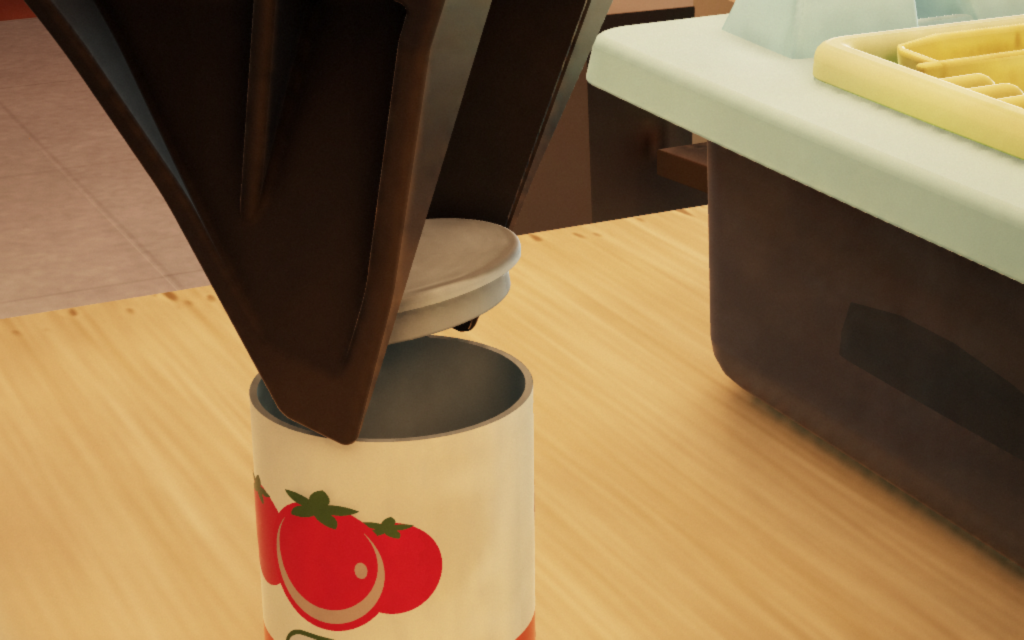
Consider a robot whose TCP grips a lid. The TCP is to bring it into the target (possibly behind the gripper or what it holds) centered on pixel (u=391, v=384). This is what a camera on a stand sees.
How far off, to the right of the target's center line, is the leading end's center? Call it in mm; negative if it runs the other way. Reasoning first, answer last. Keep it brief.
Leading end at [379, 305], target at [391, 384]
Gap along the axis ≈ 12.5 mm
Pushed straight in, it lands at [382, 380]
Its miss has a component of 9.3 px left
Scale that way ≈ 6.39 px/mm
Offset = 9.3 / 6.39 = 1.5 mm
Final answer: -1.5

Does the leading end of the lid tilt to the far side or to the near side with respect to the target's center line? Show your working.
If it were straight, the lid would be seen about 70° from end-on
It's seen about 73° from end-on
Its rear end leans 73 - 70 = 3° to the far side, so its leading end points to the near side
Final answer: near side

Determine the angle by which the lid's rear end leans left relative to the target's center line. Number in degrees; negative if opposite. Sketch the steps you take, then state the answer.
Leading end at [379, 305]
10 mm back along its center line: [368, 244]
If it were straight, that would be at [377, 244]
The difference has a component of 8.6 px left
At about 6.54 px/mm, that's 8.6 / 6.54 = 1.3 mm
Its rear end leans asin(1.3 / 10) = 7° that way, so its leading end points right
Final answer: 7

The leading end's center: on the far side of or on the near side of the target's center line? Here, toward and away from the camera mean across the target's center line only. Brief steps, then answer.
Leading end at [379, 305], target at [391, 384]
Gap along the axis ≈ 12.5 mm
Pushed straight in, it lands at [382, 380]
Its miss has a component of 4.5 px to the far side
Scale that way ≈ 2.42 px/mm
Offset = 4.5 / 2.42 = 1.9 mm
Final answer: far side

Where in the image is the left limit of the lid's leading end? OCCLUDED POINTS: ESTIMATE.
[247, 327]

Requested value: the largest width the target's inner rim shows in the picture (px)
268

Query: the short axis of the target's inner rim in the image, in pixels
102

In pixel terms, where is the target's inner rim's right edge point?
[526, 379]

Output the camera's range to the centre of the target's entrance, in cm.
31.4 cm

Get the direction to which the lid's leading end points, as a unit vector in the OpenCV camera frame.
[0.15, 0.94, 0.31]

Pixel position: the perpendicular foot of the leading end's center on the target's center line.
[388, 309]
